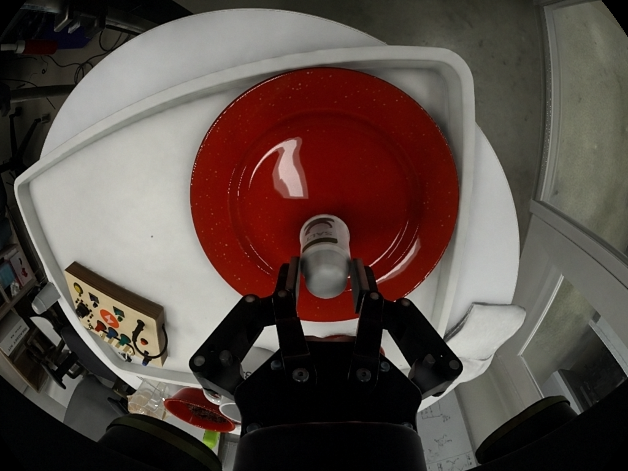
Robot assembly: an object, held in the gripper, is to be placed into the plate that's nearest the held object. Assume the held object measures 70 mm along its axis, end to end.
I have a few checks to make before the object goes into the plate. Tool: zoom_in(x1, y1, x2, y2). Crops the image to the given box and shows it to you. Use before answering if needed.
zoom_in(150, 20, 530, 400)
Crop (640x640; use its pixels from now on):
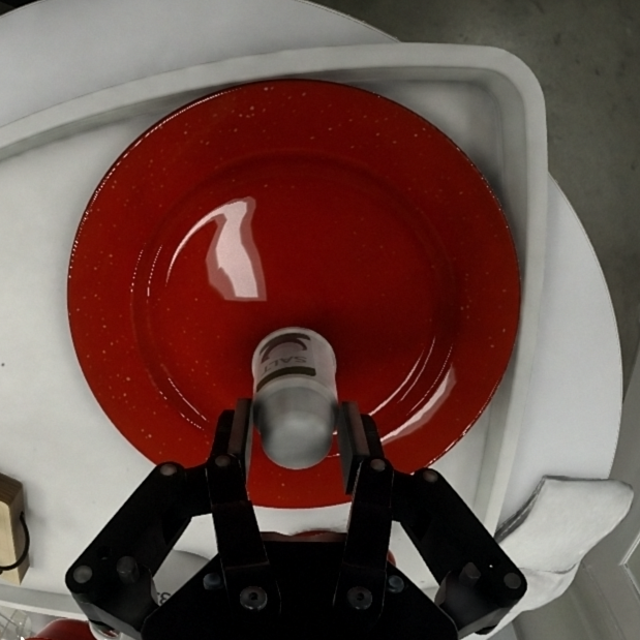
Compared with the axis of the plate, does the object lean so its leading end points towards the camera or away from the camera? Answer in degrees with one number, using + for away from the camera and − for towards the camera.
-0.1
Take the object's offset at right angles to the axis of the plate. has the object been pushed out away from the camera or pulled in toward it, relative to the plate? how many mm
pushed out away from the camera, 21.4 mm
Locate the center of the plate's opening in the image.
[292, 321]
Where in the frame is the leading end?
[294, 365]
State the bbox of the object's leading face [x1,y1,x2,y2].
[252, 326, 335, 401]
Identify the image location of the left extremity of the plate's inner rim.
[114, 328]
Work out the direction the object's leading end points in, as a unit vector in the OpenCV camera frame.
[0.02, -0.46, 0.89]
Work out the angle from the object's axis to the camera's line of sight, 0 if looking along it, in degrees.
27.4°
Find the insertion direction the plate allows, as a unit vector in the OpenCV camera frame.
[0.03, -0.45, 0.89]
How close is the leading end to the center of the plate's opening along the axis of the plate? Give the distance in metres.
0.0098 m
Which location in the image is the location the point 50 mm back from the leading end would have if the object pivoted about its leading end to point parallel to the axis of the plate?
[295, 418]
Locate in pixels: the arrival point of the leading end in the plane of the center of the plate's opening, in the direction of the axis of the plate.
[293, 357]
